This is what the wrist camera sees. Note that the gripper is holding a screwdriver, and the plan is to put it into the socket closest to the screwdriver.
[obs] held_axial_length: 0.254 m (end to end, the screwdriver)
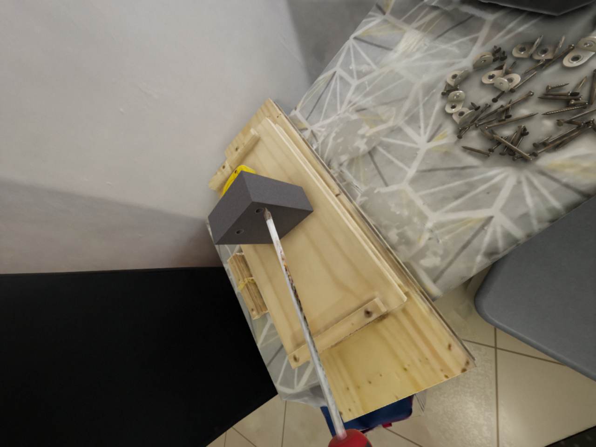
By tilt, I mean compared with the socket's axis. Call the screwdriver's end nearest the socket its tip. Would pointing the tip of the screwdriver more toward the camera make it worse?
No

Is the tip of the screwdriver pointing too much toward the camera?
No

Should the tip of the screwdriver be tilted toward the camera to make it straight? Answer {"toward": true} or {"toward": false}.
{"toward": true}

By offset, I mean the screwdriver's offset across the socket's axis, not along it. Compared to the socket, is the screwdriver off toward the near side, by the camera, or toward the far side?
Toward the near side, 8 mm.

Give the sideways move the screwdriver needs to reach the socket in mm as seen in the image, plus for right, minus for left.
-5 mm

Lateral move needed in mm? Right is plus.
-5 mm
